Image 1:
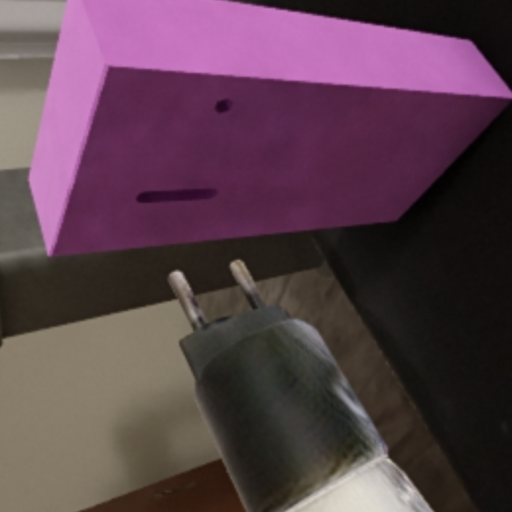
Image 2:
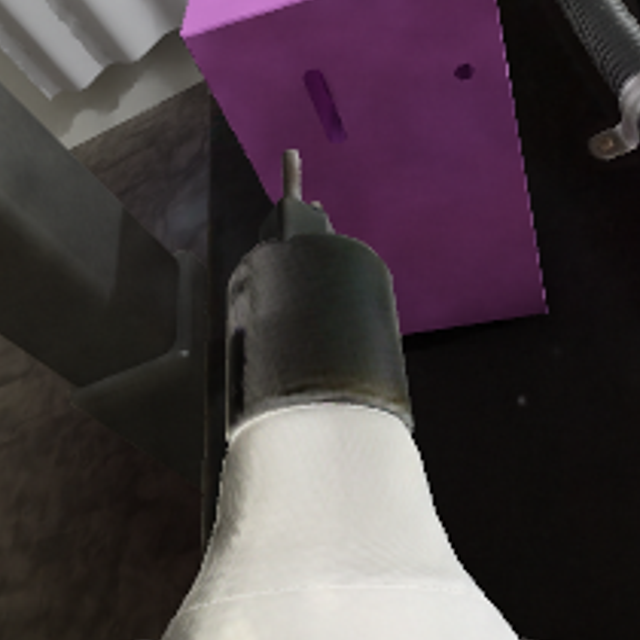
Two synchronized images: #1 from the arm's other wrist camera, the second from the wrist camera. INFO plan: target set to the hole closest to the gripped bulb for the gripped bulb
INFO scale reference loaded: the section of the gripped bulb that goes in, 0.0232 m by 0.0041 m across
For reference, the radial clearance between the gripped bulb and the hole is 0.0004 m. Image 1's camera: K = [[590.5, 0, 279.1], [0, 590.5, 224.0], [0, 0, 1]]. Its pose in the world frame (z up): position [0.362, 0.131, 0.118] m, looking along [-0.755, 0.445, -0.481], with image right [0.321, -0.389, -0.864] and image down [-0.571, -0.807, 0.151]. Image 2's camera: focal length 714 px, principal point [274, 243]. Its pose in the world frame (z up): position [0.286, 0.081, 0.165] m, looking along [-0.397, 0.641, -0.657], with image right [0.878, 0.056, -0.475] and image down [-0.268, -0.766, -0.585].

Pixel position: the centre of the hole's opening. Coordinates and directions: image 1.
[178, 195]
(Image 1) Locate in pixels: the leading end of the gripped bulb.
[205, 268]
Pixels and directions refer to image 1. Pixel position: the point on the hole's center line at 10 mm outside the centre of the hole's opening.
[190, 225]
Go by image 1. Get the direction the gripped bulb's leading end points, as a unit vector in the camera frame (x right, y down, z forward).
[-0.47, -0.76, 0.45]
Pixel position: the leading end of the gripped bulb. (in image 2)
[302, 180]
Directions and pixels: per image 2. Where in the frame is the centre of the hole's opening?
[325, 108]
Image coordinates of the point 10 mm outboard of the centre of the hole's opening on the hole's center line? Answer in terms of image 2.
[325, 135]
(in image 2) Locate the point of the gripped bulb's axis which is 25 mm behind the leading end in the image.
[309, 267]
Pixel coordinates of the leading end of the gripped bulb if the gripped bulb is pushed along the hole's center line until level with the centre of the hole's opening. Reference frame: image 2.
[305, 124]
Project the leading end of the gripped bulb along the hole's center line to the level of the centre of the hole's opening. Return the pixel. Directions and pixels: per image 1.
[182, 209]
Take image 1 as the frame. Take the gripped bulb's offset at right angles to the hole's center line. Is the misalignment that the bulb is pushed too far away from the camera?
Yes
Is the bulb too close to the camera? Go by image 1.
No.
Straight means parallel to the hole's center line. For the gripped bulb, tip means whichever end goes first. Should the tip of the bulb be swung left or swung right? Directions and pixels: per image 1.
It should be swung right.
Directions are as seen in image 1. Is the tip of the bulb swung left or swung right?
It's swung left.
